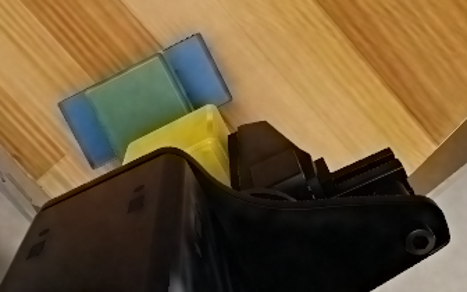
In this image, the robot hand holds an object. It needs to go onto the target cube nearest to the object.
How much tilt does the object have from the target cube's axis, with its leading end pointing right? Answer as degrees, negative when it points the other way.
2.0
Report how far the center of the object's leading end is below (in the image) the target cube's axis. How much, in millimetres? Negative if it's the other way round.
14
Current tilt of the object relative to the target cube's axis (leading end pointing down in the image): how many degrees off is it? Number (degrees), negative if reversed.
-11.8
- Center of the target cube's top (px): (142, 112)
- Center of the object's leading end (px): (192, 164)
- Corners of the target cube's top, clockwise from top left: (81, 91), (160, 50), (202, 132), (124, 172)
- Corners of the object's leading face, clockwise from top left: (125, 144), (213, 100), (258, 183), (173, 223)
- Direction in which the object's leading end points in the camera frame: [-0.02, -0.31, 0.95]
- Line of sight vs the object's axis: 23.6°
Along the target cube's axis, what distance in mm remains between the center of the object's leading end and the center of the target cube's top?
Unclear when looking along the axis: probably 16 to 38 mm. A look from the side would settle it.
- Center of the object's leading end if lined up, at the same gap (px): (138, 119)
